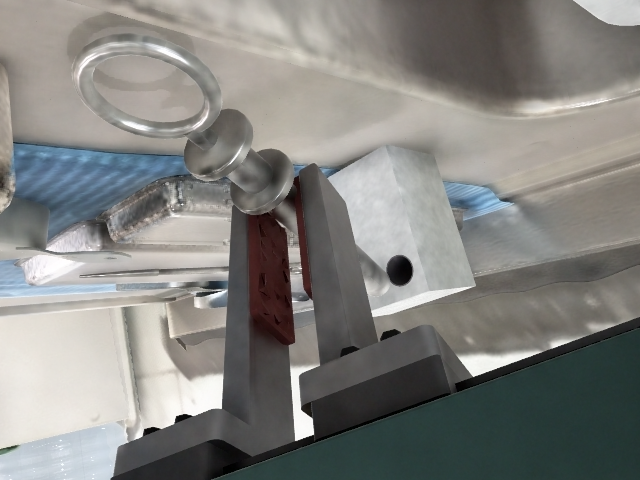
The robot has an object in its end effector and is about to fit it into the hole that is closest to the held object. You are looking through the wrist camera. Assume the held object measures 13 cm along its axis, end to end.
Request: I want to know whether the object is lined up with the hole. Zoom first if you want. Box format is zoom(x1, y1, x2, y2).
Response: zoom(320, 220, 450, 350)
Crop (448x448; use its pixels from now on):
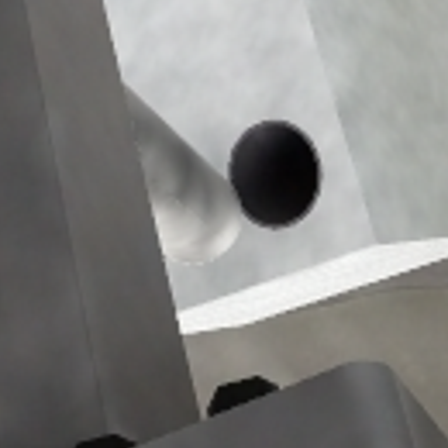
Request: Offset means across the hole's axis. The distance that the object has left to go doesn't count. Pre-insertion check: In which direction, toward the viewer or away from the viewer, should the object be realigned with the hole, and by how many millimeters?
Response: Away from the viewer, 3.4 mm
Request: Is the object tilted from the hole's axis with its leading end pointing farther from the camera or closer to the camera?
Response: Farther
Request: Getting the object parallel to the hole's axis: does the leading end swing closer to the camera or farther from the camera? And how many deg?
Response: 13° closer
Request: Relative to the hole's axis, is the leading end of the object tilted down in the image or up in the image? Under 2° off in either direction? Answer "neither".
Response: Down
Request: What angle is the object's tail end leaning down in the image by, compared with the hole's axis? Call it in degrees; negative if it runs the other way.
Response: -22
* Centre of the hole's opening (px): (274, 174)
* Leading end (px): (202, 223)
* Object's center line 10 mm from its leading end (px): (162, 189)
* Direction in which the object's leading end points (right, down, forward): [0.48, 0.40, 0.78]
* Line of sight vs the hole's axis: 35°
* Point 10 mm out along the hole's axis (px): (221, 177)
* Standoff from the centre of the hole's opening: 18.6 mm
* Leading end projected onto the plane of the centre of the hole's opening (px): (303, 214)
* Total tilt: 26°
